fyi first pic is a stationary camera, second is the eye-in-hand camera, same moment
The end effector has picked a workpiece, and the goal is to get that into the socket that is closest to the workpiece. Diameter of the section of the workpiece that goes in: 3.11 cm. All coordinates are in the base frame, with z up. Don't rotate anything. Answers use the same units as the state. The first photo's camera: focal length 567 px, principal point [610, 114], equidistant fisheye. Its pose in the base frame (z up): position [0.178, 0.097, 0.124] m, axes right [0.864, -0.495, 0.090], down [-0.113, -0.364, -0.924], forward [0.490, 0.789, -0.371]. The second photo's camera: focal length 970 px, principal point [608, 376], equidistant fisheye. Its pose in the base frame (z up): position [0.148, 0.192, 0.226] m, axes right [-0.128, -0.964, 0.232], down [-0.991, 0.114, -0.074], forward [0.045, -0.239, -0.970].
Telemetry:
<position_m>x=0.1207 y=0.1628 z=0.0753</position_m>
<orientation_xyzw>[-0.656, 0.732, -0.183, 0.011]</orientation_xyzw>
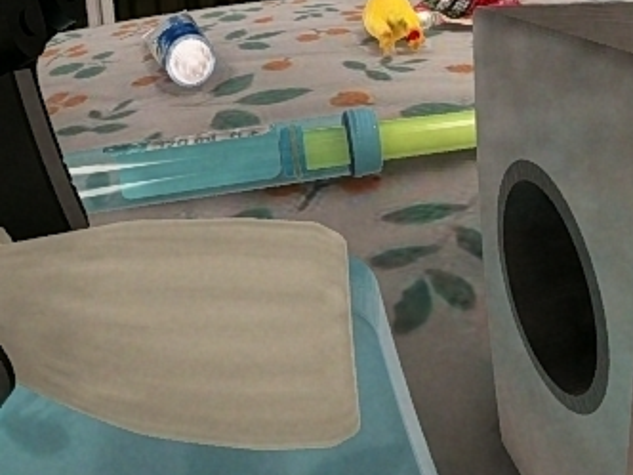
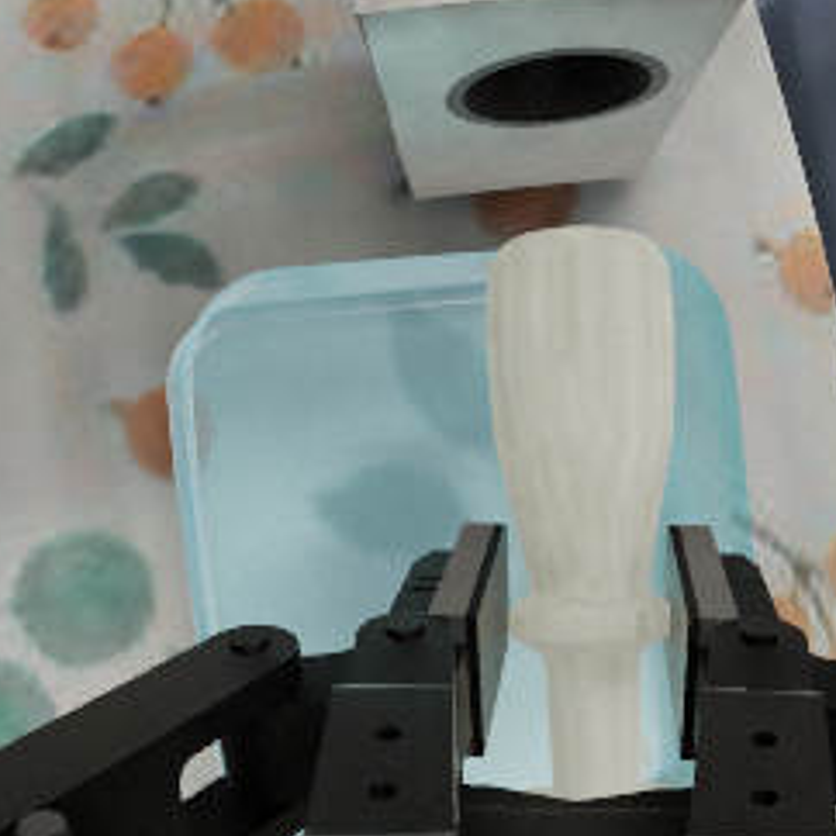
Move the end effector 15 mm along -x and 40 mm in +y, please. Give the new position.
x=0.1057 y=0.2028 z=0.0753
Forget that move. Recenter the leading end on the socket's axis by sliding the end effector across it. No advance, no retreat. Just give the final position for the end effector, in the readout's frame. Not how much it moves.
x=0.1207 y=0.1629 z=0.0756
